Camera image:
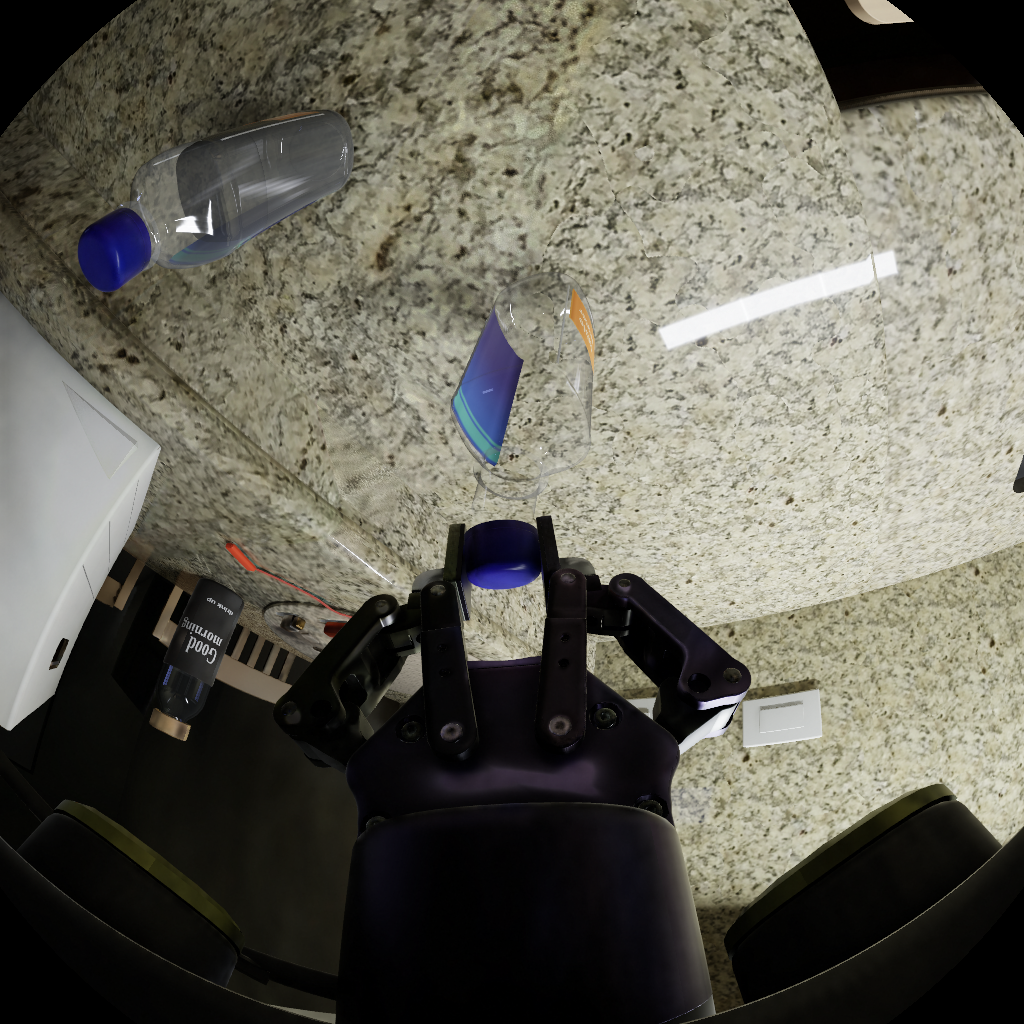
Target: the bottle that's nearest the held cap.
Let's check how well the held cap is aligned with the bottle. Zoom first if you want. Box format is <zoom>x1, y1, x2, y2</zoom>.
<zoom>410, 430, 590, 610</zoom>
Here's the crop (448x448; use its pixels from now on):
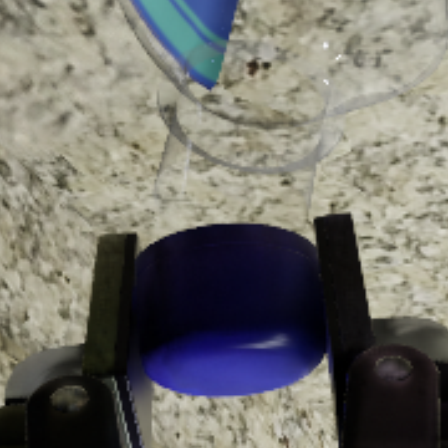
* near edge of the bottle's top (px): (261, 60)
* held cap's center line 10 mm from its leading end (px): (230, 319)
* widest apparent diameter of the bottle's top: 175 px
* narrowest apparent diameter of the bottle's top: 113 px
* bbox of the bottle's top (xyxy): [163, 58, 335, 175]
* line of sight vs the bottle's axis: 50°
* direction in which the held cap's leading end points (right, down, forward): [-0.08, -0.88, 0.46]
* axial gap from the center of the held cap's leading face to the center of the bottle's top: 23.6 mm
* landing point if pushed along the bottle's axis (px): (248, 153)
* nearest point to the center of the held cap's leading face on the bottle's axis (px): (224, 231)
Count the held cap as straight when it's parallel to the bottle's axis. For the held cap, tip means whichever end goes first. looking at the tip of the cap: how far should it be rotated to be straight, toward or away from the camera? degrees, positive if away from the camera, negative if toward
+7°
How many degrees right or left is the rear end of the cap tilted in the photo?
15° right.
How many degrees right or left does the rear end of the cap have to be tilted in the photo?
15° left.
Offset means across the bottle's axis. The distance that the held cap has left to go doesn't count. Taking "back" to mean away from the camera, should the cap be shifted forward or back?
forward
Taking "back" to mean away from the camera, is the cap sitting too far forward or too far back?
too far back
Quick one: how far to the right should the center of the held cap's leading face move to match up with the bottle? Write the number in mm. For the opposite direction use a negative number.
-1.2
